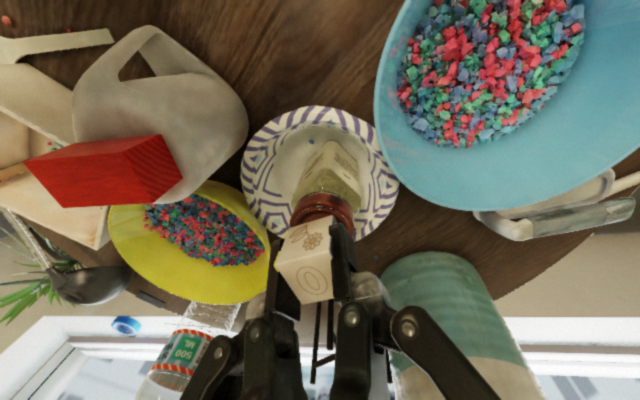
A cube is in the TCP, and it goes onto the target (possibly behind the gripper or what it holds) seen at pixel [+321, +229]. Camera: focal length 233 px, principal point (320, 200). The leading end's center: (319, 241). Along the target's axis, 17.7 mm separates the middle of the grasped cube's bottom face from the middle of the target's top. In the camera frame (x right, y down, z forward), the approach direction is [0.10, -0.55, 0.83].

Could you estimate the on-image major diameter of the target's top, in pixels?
65 px
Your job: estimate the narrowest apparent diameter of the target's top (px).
50 px
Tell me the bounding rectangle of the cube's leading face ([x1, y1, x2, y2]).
[286, 213, 352, 264]
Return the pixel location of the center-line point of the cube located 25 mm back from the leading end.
(314, 273)
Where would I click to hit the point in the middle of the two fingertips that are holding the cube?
(312, 239)
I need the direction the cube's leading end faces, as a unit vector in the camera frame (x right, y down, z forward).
[0.11, -0.49, 0.87]
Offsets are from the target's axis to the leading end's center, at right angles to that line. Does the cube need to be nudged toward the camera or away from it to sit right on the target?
Away from it
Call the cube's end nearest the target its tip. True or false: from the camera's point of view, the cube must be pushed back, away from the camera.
True
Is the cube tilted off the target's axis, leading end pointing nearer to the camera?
no
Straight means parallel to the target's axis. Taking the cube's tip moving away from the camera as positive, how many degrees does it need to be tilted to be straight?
-4°
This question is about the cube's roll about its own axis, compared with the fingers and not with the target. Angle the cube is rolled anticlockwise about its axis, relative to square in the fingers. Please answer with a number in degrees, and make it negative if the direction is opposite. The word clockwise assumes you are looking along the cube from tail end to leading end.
0
